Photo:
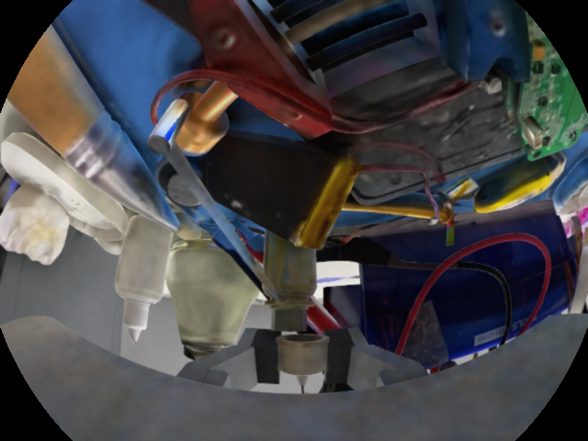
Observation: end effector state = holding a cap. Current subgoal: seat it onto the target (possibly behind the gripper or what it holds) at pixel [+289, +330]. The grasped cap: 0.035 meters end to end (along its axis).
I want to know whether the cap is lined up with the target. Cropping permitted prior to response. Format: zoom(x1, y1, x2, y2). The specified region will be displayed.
zoom(260, 310, 390, 440)
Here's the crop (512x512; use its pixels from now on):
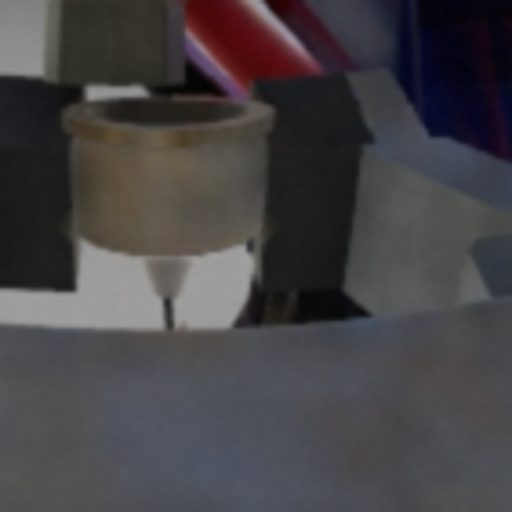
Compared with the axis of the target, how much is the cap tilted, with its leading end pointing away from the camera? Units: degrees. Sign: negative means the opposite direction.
-5
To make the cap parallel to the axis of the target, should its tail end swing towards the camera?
yes
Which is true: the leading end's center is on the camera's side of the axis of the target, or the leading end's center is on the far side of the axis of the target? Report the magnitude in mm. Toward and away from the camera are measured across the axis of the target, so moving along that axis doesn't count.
Hard to tell from this view: probably between 10.0 mm to the camera's side and 20.0 mm to the far side. I'd look again from closer, or from another side.
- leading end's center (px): [167, 111]
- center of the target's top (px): [114, 83]
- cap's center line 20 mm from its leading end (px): [167, 300]
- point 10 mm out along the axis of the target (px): [113, 179]
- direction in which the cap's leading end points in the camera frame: [0.00, -0.93, 0.37]
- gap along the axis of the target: 2.5 mm
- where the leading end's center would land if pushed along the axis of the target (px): [167, 85]
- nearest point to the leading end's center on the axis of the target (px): [114, 107]
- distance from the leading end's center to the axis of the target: 6.6 mm
